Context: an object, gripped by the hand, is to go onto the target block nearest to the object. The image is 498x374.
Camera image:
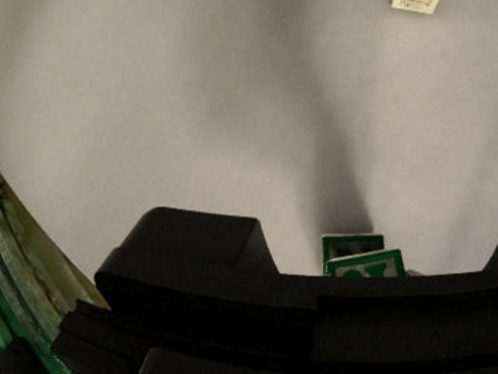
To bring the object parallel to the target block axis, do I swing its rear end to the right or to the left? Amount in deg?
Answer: Hard to tell from this view: somewhere between 6° left and 26° right. A closer look or another angle would help.

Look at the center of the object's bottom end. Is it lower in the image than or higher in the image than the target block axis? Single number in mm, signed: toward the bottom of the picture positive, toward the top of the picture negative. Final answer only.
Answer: 8

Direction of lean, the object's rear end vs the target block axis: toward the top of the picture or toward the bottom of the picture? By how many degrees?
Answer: Can't tell exactly from this view: probably between 13° up and 20° down. A closer look or another angle would help.

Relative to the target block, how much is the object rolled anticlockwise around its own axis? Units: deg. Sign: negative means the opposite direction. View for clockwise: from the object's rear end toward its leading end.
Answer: 9

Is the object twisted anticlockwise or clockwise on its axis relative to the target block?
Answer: anticlockwise

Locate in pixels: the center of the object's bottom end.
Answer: [369, 283]

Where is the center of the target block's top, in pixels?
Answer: [354, 265]

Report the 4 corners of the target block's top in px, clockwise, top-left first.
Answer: [321, 235], [384, 234], [386, 293], [323, 296]

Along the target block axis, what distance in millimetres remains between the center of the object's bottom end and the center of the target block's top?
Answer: Unclear from nearly end-on: probably 0 to 13 mm. A side view would settle it.

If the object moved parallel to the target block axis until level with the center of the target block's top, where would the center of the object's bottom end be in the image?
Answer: [368, 282]
